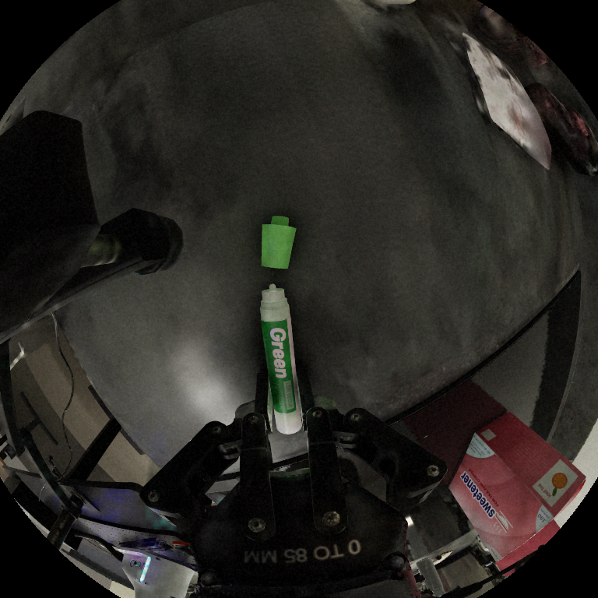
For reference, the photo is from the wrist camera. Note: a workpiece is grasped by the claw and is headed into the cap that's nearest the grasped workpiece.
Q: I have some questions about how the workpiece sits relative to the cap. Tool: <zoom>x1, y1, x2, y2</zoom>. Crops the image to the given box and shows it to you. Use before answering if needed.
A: <zoom>210, 230, 330, 350</zoom>
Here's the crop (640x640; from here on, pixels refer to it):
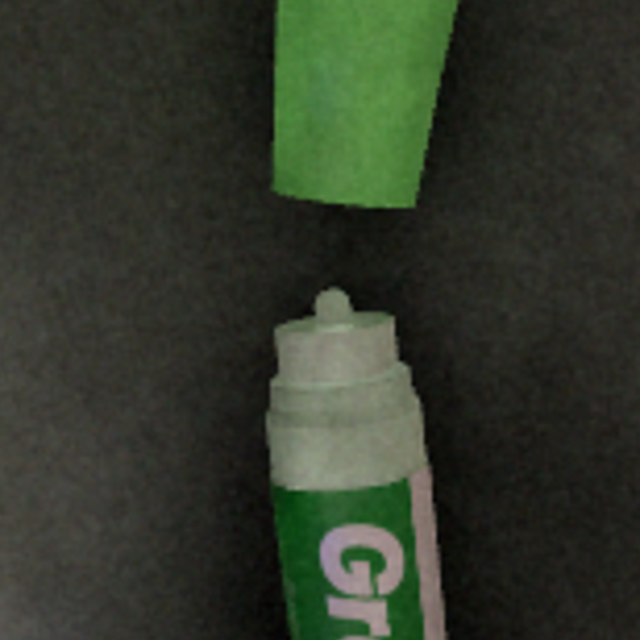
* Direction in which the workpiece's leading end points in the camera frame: [-0.08, -0.98, -0.19]
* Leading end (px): (331, 288)
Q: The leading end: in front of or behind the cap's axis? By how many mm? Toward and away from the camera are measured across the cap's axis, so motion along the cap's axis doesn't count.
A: Hard to tell from this view: probably between 2.0 mm in front and 18.0 mm behind. A closer look or another angle would help.
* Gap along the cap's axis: 10.0 mm
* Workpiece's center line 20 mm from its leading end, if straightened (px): (313, 466)
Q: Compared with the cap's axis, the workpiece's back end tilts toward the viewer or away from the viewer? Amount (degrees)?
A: Toward, 2°
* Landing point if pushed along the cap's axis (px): (341, 196)
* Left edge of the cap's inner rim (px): (278, 190)
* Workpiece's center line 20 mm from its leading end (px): (349, 468)
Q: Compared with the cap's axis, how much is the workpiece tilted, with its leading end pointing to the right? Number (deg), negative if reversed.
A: -12
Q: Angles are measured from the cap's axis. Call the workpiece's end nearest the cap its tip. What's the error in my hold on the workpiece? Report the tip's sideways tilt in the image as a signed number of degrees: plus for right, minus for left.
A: -12°
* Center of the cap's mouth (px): (343, 197)
